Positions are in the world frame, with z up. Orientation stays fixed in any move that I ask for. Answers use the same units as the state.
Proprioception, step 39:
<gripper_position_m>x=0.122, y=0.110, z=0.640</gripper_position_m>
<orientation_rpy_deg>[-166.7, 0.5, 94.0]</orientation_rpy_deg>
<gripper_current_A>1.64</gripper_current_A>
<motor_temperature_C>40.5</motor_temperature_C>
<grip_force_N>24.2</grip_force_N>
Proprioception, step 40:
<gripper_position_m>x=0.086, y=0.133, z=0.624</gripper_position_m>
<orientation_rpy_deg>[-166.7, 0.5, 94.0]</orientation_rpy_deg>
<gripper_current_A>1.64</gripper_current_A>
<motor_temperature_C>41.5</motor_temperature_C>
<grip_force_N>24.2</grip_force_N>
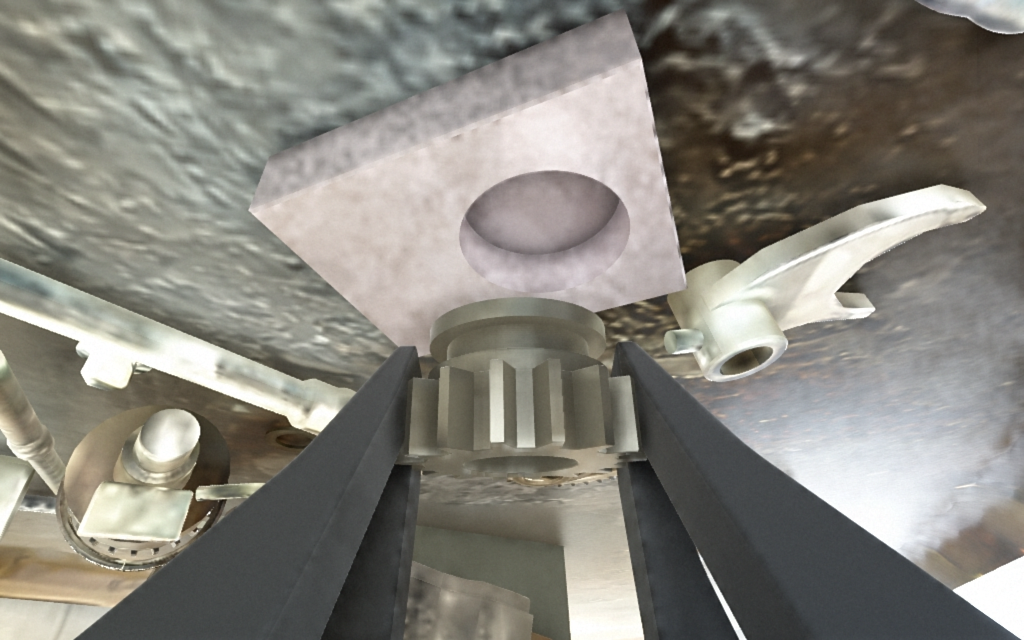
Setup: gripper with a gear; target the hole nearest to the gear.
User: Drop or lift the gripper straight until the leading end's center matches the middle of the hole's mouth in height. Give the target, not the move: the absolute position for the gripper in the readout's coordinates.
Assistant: x=0.086, y=0.133, z=0.608
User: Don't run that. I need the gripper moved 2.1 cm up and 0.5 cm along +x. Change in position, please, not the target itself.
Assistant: x=0.005, y=0.000, z=0.021
